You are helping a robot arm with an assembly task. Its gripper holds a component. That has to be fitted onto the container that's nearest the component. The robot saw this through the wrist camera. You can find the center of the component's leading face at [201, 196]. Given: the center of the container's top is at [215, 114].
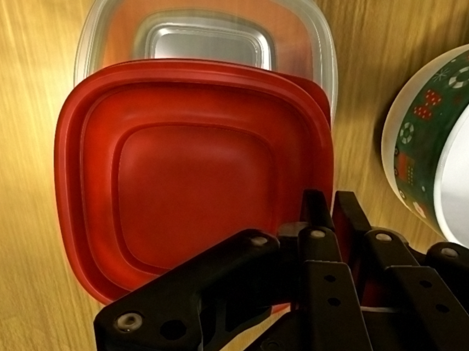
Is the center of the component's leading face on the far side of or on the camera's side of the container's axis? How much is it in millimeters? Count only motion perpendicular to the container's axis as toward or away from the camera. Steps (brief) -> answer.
Leading end at [201, 196], container at [215, 114]
Gap along the axis ≈ 19.4 mm
Pushed straight on, it lands at [198, 180]
Its miss has a component of 59.4 px away from the camera
Scale that way ≈ 2.1 px/mm
Offset = 59.4 / 2.1 = 28.3 mm
Answer: 28.3 mm to the far side

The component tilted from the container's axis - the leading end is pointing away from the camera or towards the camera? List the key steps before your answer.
Leading end at [201, 196]
10 mm back along its center line: [199, 204]
If it were straight, that would be at [203, 205]
The difference has a component of 2.0 px towards the camera
At about 2.21 px/mm, that's 2.0 / 2.21 = 0.9 mm
Its tail end leans asin(0.9 / 10) = 5° that way, so its leading end points away from the camera
Answer: Away

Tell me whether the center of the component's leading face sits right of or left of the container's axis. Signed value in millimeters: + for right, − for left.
-16.0

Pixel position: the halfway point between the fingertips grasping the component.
[324, 211]

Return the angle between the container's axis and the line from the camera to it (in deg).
13

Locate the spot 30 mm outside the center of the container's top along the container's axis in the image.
[223, 130]

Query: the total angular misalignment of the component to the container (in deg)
10
